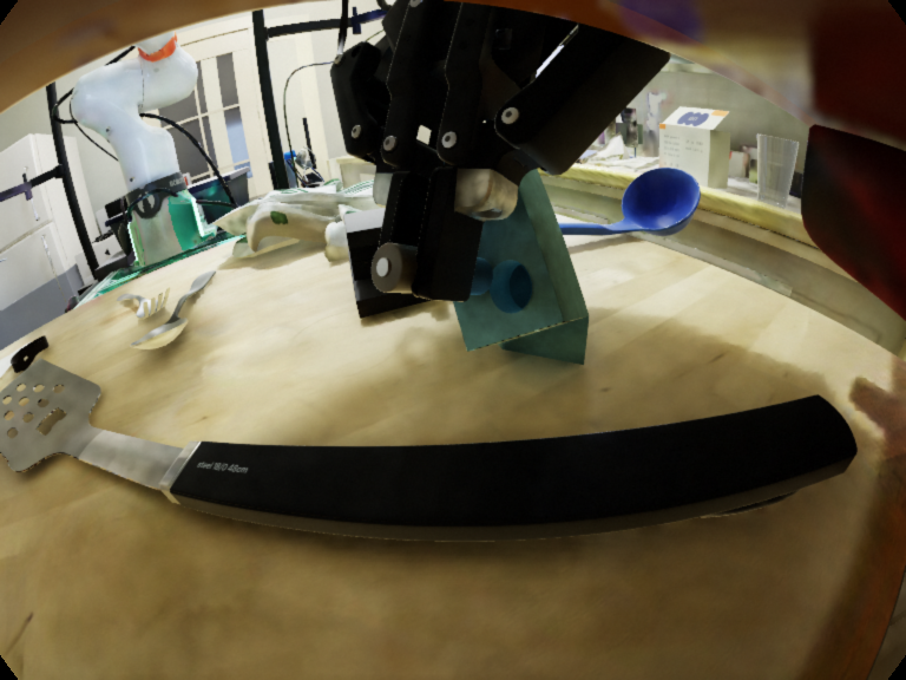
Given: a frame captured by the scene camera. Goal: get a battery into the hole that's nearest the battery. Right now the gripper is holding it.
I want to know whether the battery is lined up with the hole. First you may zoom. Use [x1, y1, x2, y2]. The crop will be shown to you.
[370, 170, 600, 400]
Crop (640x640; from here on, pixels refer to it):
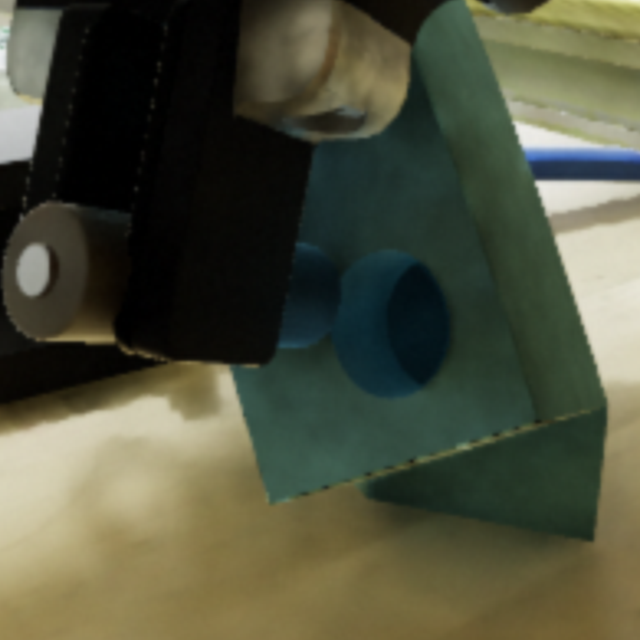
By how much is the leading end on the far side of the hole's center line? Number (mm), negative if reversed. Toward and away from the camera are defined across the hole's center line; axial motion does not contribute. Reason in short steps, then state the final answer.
Leading end at [304, 296], hole at [387, 324]
Gap along the axis ≈ 0.5 mm
Pushed straight in, it lands at [306, 296]
Its miss has a component of 80.9 px further from the camera
Scale that way ≈ 6.31 px/mm
Offset = 80.9 / 6.31 = 12.8 mm
So: 12.8
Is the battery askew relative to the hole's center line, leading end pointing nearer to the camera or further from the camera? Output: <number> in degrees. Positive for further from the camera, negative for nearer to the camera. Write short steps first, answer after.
If it were straight, the battery would be seen about 34° from end-on
It's seen about 34° from end-on
Its rear end leans 34 - 34 = 0°
So: 0
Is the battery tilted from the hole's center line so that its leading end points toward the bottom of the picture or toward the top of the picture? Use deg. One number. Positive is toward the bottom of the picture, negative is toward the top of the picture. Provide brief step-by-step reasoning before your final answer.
Leading end at [304, 296]
50 mm back along its center line: [31, 252]
If it were straight, that would be at [27, 300]
The difference has a component of 47.6 px toward the top of the picture
At about 9.81 px/mm, that's 47.6 / 9.81 = 4.9 mm
Its rear end leans asin(4.9 / 50) = 6° that way, so its leading end points toward the bottom of the picture
So: 6
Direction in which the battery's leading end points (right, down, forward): [0.61, -0.04, 0.79]
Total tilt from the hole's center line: 6°
